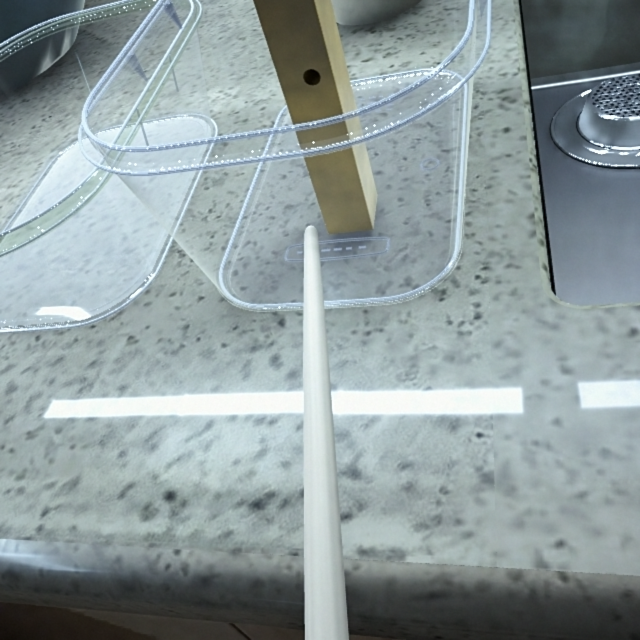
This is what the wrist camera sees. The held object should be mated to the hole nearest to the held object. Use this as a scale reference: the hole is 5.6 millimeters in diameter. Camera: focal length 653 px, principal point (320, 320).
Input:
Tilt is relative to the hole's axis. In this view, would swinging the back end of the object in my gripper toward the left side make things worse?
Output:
No

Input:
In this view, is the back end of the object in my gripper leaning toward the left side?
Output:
No

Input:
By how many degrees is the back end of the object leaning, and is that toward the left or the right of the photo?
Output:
7°, toward the right.

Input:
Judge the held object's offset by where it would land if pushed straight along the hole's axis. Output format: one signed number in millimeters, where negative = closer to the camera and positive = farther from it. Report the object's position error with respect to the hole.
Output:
7

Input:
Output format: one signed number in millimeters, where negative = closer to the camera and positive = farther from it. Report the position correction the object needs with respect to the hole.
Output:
-7

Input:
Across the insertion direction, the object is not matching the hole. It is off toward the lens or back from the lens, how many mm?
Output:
Back from the lens, 7 mm.

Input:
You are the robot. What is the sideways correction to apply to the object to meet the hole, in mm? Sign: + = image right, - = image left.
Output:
-10 mm

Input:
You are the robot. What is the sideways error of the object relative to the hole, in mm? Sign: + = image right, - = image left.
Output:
+10 mm

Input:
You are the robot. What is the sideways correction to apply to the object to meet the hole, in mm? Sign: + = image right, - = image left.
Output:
-10 mm

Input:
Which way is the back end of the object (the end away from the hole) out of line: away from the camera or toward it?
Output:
Toward it

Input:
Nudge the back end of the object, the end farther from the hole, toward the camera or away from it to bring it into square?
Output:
Away from it

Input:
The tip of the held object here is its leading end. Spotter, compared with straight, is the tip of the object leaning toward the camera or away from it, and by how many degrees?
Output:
Away from the camera, 11°
